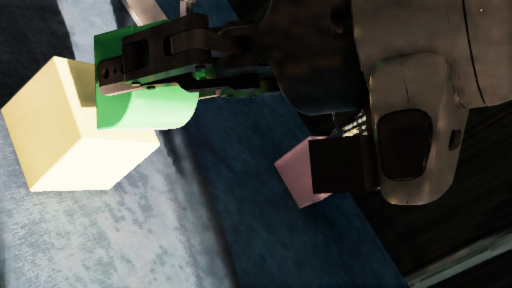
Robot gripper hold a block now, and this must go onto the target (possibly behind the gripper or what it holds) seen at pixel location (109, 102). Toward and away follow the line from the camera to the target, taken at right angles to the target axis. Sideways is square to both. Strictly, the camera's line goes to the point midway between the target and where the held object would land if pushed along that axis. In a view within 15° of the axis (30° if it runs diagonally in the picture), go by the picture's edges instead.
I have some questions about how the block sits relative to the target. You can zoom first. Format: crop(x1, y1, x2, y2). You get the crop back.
crop(20, 0, 240, 220)
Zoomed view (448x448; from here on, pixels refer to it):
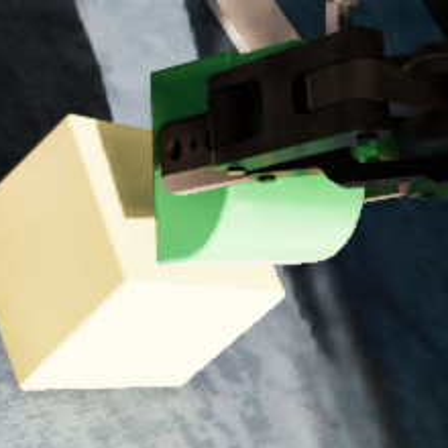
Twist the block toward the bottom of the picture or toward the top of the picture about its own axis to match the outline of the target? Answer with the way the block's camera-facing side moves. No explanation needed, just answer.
Up
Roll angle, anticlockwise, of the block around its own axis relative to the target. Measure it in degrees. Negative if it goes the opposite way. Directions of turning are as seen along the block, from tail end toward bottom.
4
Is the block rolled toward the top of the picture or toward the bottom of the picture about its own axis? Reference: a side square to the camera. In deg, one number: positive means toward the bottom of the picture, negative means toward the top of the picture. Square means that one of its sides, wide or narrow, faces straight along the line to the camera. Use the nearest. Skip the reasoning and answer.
-11
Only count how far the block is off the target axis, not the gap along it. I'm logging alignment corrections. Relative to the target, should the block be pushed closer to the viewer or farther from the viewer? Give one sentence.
It should be pushed farther from the viewer.
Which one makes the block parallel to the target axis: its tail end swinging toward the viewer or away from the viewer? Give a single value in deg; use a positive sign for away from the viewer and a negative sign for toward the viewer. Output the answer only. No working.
17
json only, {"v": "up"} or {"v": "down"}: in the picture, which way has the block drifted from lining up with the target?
{"v": "down"}
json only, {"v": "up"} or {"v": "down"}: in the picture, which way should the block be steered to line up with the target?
{"v": "up"}
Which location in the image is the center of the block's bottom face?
[226, 175]
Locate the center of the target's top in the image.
[181, 207]
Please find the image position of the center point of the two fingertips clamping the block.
[251, 170]
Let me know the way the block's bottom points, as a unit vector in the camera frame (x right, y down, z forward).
[-0.85, 0.07, 0.52]
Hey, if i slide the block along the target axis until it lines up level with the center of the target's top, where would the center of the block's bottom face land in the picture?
[183, 214]
